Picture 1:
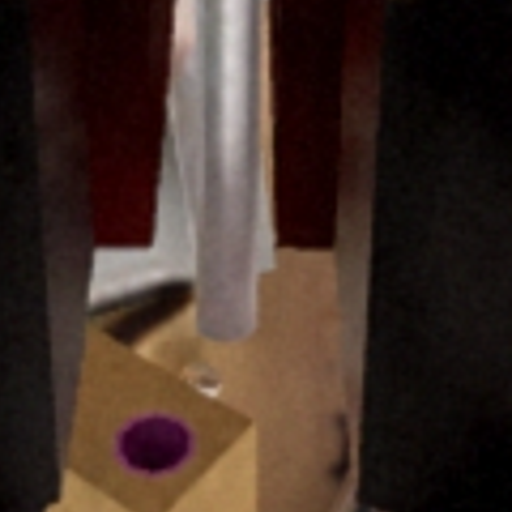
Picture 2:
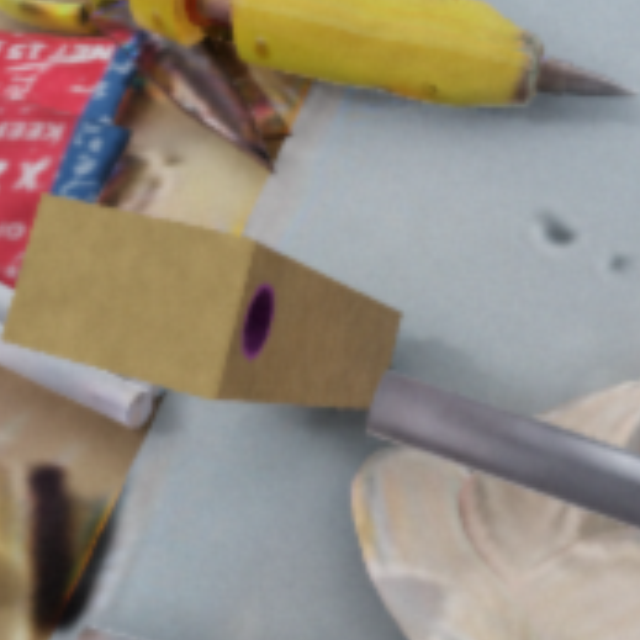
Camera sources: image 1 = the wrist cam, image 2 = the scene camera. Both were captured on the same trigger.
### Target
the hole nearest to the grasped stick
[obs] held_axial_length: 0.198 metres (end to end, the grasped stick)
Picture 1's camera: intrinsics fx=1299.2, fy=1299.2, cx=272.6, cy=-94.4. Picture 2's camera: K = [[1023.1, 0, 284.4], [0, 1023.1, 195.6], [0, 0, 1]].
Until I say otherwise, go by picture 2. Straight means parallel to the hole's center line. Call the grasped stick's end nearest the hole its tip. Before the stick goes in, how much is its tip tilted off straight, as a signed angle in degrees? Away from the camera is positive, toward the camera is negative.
-2°
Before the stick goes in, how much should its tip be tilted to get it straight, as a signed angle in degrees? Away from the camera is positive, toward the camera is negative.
+2°
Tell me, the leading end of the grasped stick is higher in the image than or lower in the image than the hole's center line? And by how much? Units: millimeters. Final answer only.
5 mm lower
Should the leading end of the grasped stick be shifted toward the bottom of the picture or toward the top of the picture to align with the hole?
up
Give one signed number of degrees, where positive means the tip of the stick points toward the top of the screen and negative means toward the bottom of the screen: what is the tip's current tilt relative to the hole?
4
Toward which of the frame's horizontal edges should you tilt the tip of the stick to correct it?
Toward the bottom edge
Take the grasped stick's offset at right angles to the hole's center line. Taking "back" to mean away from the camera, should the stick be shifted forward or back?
back
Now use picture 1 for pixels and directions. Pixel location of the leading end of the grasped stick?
[226, 323]
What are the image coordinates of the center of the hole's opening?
[154, 443]
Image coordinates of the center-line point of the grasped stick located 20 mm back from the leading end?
[227, 163]
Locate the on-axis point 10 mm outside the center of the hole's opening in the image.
[152, 377]
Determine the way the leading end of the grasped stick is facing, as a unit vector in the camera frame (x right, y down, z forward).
[-0.02, 0.94, 0.33]
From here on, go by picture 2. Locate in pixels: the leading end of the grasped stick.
[376, 400]
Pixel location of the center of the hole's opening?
[258, 321]
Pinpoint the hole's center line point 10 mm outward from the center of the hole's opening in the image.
[337, 340]
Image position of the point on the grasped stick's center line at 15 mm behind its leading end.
[515, 448]
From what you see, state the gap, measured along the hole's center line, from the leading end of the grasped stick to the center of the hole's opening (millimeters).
18
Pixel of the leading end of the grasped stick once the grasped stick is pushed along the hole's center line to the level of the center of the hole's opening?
[228, 361]
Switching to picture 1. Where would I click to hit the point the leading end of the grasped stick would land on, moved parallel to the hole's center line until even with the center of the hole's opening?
[227, 441]
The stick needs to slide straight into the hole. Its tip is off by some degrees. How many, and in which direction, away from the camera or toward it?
5 degrees, toward the camera.
